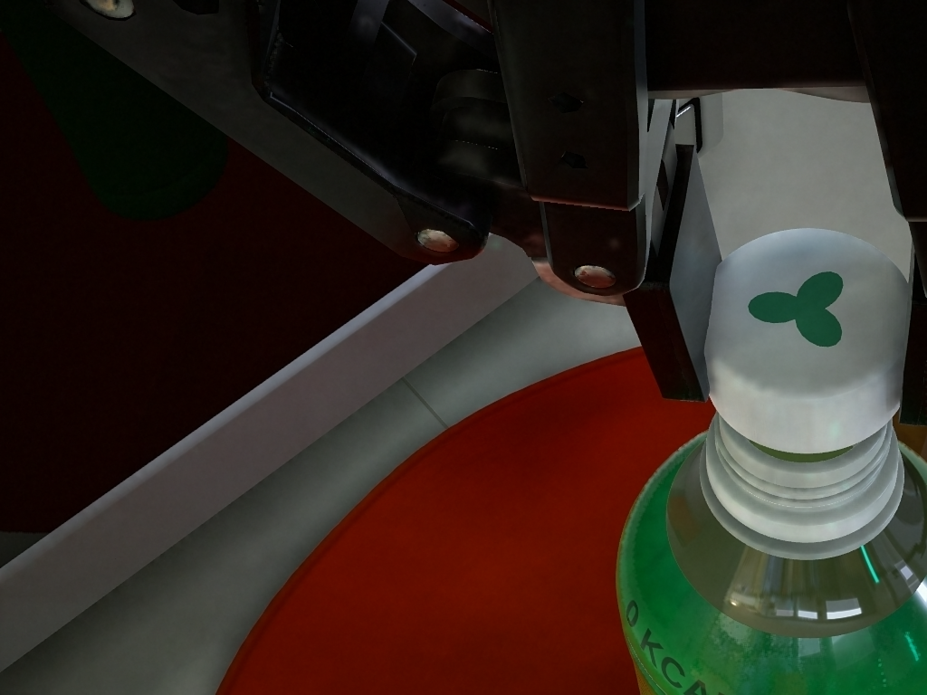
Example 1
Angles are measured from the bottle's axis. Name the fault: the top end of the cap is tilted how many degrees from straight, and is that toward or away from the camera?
5.5 degrees toward the camera

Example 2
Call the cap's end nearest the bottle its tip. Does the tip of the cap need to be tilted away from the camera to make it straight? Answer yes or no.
no

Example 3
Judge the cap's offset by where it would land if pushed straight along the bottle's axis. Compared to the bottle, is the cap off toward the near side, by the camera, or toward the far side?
Toward the far side, 3.6 mm.

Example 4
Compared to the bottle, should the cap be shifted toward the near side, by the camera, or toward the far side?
Toward the near side, 3.6 mm.

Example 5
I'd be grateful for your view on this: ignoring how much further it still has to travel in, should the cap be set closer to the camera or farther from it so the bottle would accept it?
closer

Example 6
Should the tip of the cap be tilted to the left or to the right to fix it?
The tip should be tilted to the left.
